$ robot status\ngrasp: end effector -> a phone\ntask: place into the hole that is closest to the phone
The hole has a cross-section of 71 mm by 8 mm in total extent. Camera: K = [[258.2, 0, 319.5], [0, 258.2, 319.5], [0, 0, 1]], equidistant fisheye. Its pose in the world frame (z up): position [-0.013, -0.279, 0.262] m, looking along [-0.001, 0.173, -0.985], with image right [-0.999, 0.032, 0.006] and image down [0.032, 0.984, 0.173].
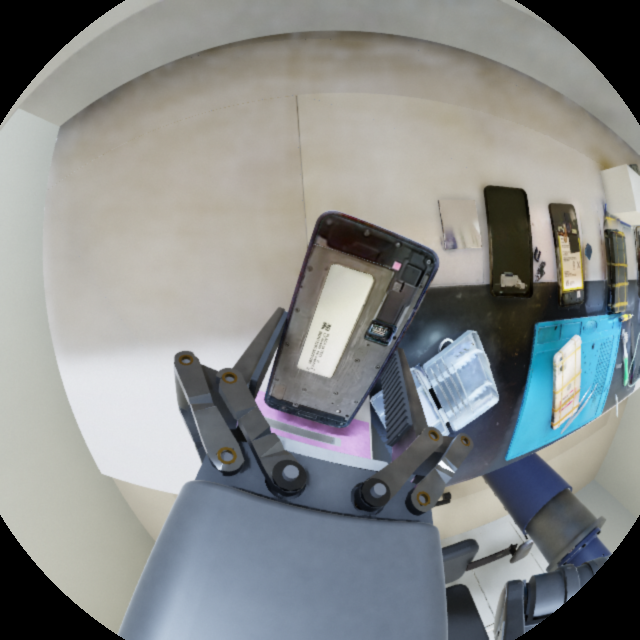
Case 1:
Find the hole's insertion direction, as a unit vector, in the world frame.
[0.34, 0.88, -0.32]
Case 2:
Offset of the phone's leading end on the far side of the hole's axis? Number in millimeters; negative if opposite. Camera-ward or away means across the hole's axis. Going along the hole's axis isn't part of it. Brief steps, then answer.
Leading end at (305, 415), hole at (296, 430)
Gap along the axis ≈ 25.4 mm
Pushed straight in, it lands at (297, 432)
Its miss has a component of 1.6 px nearer to the camera
Scale that way ≈ 0.88 px/mm
Offset = 1.6 / 0.88 = 1.8 mm
So: -1.8
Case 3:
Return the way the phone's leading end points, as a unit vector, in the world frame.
[0.33, 0.88, -0.33]
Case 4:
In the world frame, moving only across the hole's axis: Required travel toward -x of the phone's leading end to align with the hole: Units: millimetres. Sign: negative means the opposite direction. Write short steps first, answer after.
Move to the right ≈ -1.0 mm, along [-0.90, 0.41, 0.17]
Move further from the camera ≈ 1.9 mm, along [-0.28, -0.22, -0.93]
x: -1.0 × -0.9 + 1.9 × -0.28 = 0.4 mm
So: -0.4
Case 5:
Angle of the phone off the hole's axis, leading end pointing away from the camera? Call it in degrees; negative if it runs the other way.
+1
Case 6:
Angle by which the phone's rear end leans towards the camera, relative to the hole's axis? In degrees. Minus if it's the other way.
+1
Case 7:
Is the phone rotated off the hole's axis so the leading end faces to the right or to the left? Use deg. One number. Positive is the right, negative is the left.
0
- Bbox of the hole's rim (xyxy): [256, 415, 334, 444]
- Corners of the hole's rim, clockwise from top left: (258, 415), (334, 437), (334, 444), (256, 421)
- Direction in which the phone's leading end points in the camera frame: [-0.31, 0.83, 0.47]
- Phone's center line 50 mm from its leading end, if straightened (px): (325, 371)
